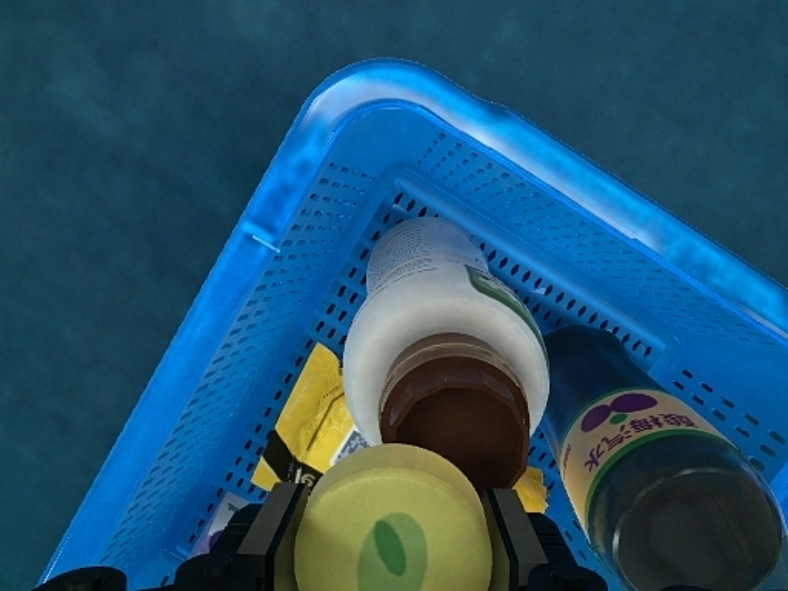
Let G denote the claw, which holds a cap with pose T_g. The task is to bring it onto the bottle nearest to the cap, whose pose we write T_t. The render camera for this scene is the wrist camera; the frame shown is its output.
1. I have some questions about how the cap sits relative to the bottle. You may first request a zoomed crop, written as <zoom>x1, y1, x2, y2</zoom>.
<zoom>110, 101, 600, 591</zoom>
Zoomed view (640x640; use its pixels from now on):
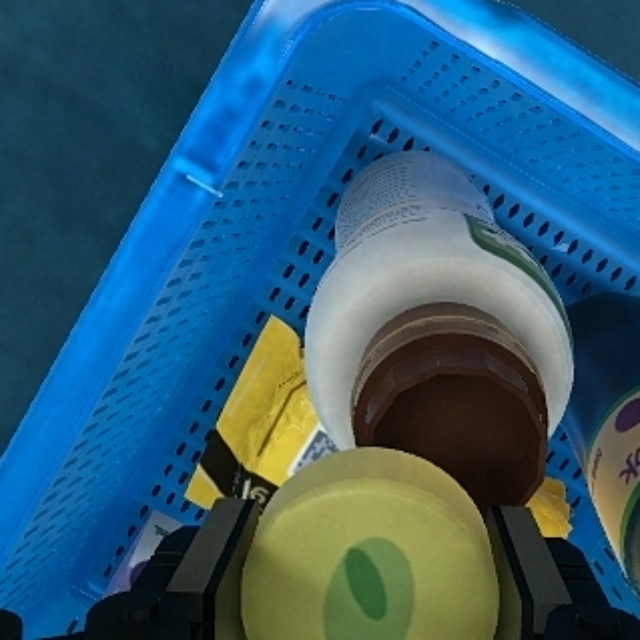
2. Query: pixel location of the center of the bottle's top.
[456, 453]
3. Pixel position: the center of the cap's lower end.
[371, 557]
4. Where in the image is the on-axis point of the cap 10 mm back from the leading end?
[369, 588]
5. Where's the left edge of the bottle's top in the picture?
[363, 459]
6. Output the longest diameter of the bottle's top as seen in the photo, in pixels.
185 px
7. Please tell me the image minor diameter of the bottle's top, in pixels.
169 px
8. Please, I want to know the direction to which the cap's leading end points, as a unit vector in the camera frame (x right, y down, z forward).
[0.03, -0.16, 0.99]
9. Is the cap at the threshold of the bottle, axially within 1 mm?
no
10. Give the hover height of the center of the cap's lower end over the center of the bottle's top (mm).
16.0 mm
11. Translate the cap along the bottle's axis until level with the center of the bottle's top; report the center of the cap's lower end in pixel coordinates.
[372, 509]
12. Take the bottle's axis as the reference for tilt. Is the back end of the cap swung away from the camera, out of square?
No
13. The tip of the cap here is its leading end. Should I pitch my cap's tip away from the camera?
No.
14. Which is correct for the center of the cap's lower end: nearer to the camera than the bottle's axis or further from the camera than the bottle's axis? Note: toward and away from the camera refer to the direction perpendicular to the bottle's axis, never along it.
further
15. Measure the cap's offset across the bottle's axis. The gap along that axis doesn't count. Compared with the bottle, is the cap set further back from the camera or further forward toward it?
Further back
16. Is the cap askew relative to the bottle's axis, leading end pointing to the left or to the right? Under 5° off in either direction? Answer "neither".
neither
